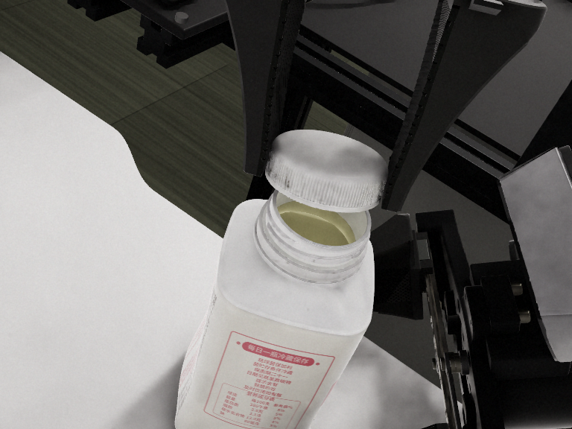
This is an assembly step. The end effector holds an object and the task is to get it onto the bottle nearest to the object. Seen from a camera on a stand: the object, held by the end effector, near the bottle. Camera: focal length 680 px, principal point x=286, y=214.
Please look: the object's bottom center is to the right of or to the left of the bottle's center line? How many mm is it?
3.2 mm left
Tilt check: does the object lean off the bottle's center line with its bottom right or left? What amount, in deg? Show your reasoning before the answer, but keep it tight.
Bottom at x=323, y=183
10 mm back along its center line: x=330, y=156
If it were straight, that would be at x=332, y=161
The difference has a component of 4.0 px left
At about 3.07 px/mm, that's 4.0 / 3.07 = 1.3 mm
Its top leans asin(1.3 / 10) = 7° that way, so its bottom points right
So: 7° right
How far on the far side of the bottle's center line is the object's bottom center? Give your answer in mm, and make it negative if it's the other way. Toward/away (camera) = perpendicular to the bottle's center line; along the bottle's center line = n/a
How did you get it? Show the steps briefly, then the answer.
Bottom at x=323, y=183, bottle at x=322, y=209
Gap along the axis ≈ 8.9 mm
Pushed straight on, it lands at x=315, y=202
Its miss has a component of 4.3 px to the far side
Scale that way ≈ 1.91 px/mm
Offset = 4.3 / 1.91 = 2.3 mm
So: 2.3
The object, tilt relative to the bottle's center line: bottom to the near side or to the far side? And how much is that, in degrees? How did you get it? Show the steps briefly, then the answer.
If it were straight, the object would be seen about 51° from end-on
It's seen about 66° from end-on
Its top leans 66 - 51 = 15° to the far side, so its bottom points to the near side
So: 15° to the near side
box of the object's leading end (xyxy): [265, 157, 381, 213]
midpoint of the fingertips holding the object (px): x=324, y=181
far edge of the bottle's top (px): x=334, y=179
